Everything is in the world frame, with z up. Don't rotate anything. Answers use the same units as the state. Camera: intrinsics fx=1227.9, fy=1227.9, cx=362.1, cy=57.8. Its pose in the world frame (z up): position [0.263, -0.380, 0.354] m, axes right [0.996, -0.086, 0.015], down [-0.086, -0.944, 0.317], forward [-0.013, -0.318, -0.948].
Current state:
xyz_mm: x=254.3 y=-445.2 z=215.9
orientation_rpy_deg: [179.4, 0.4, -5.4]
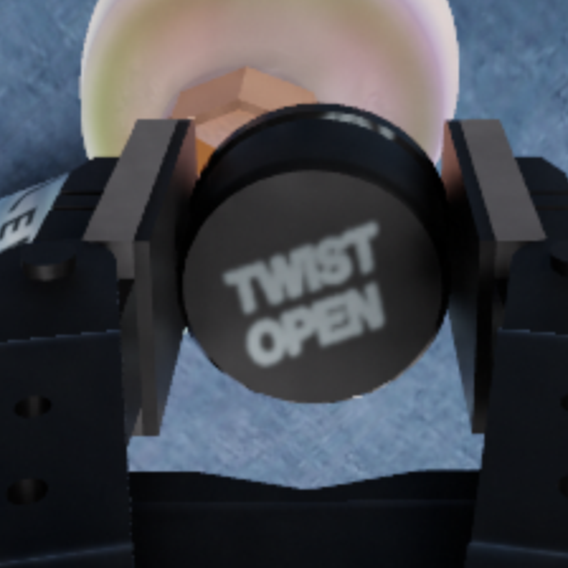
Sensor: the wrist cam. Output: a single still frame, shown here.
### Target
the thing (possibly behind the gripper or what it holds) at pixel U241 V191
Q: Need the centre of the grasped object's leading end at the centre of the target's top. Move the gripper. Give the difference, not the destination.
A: x=-11.4 y=-1.7 z=-16.2
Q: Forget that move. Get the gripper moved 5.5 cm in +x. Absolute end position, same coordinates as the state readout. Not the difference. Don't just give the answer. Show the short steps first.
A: Now at x=254.3 y=-445.2 z=215.9
Move by x=55.0 y=0.0 z=0.0
x: 254.3 + 55.0 = 309.3
y: -445.2 + 0.0 = -445.2
z: 215.9 + 0.0 = 215.9
Final answer: x=309.3 y=-445.2 z=215.9
